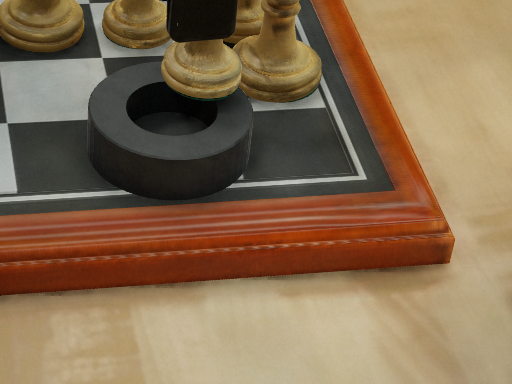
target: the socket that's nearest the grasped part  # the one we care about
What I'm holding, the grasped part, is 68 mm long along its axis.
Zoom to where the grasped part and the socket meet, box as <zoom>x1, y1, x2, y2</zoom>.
<zoom>70, 0, 290, 220</zoom>
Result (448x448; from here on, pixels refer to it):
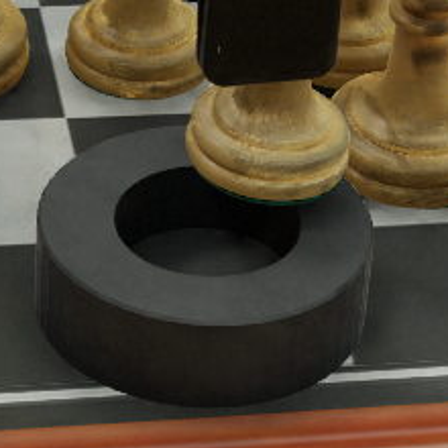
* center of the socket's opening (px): x=206, y=219
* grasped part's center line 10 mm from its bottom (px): x=273, y=109
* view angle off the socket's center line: 54 degrees
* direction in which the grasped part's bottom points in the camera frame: [-0.15, 0.77, 0.62]
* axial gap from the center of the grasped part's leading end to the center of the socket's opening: 8 mm
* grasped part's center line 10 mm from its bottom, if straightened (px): x=270, y=108
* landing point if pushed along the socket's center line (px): x=262, y=193
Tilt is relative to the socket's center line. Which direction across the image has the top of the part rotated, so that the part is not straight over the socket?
Right
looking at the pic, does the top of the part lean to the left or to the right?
right
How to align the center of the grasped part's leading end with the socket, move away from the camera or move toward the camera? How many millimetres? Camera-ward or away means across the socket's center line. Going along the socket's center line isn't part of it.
toward, 9 mm
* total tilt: 3 degrees
